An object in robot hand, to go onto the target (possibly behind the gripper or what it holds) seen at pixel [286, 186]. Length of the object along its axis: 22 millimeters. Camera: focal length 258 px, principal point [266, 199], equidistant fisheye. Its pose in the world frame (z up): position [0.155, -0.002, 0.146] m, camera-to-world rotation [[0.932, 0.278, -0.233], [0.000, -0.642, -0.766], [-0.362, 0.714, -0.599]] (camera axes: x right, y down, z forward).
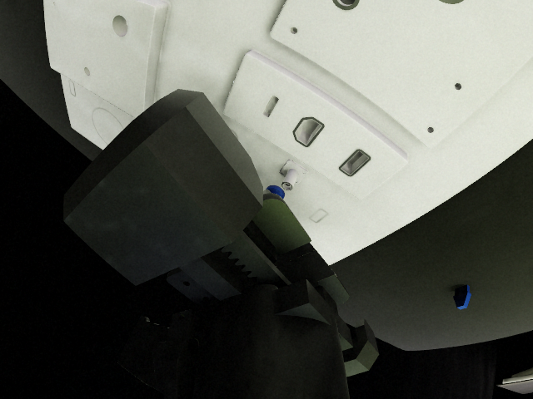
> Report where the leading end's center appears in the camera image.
[275, 192]
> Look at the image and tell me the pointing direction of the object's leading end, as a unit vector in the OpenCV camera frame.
[0.32, -0.68, 0.66]
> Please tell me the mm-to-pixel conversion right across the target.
1.4
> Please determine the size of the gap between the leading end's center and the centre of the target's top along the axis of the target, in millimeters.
5.7 mm
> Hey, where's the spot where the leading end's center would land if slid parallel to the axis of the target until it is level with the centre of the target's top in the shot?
[278, 186]
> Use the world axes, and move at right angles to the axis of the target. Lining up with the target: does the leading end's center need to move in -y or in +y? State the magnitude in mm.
+y, 2.9 mm
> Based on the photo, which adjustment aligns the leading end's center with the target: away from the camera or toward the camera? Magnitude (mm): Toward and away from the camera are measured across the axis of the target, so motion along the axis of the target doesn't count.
Toward, 4.4 mm
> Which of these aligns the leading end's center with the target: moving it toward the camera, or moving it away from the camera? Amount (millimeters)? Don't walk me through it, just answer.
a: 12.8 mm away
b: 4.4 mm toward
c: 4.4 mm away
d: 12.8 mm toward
b
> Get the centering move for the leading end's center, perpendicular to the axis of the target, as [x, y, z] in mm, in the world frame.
[6.6, 2.9, 0.0]
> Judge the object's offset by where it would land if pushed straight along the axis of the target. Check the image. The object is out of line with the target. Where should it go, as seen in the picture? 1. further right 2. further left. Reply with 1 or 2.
1
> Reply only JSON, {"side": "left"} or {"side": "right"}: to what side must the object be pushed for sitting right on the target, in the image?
{"side": "right"}
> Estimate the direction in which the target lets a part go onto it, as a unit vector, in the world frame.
[0.00, 0.00, -1.00]
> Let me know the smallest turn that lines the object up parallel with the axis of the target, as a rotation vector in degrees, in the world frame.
[4, -2, 0]
